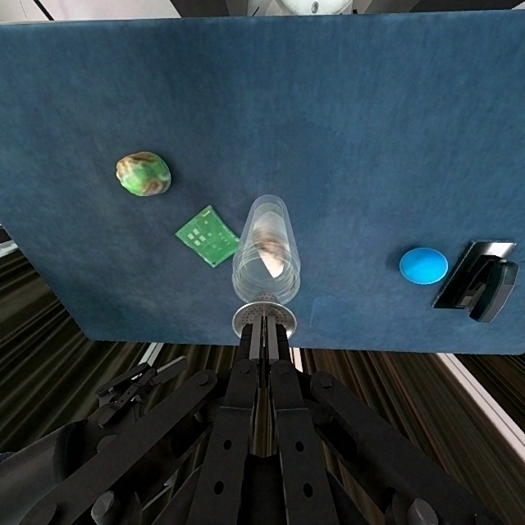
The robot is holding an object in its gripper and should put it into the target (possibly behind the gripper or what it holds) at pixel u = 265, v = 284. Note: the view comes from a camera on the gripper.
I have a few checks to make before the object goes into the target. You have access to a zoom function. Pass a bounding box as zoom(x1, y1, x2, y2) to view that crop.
zoom(180, 240, 320, 380)
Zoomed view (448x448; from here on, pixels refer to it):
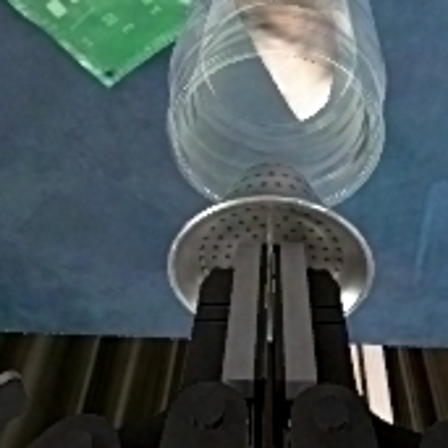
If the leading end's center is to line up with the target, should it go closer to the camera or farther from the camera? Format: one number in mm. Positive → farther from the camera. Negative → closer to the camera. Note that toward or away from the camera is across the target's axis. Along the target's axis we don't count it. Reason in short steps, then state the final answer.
Leading end at (271, 192), target at (274, 140)
Gap along the axis ≈ 1.8 mm
Pushed straight in, it lands at (271, 187)
Its miss has a component of 46.9 px farther from the camera
Scale that way ≈ 3.0 px/mm
Offset = 46.9 / 3.0 = 15.6 mm
So: -15.6
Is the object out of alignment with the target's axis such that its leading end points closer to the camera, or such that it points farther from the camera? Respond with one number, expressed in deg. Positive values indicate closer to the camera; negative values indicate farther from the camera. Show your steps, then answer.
Leading end at (271, 192)
30 mm back along its center line: (269, 285)
If it were straight, that would be at (267, 285)
The difference has a component of 0.5 px closer to the camera
At about 3.06 px/mm, that's 0.5 / 3.06 = 0.2 mm
Its rear end leans asin(0.2 / 30) = 0° that way
So: 0
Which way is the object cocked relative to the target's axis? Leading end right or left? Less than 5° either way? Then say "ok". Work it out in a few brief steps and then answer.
Leading end at (271, 192)
30 mm back along its center line: (269, 285)
If it were straight, that would be at (267, 285)
The difference has a component of 2.5 px right
At about 4.52 px/mm, that's 2.5 / 4.52 = 0.6 mm
Its rear end leans asin(0.6 / 30) = 1° that way, so its leading end points left
So: ok
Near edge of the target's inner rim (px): (278, 55)
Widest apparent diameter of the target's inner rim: 194 px
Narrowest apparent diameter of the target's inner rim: 155 px
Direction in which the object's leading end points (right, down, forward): [0.02, -0.51, 0.86]
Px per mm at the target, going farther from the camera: 3.2
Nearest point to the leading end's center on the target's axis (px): (274, 144)
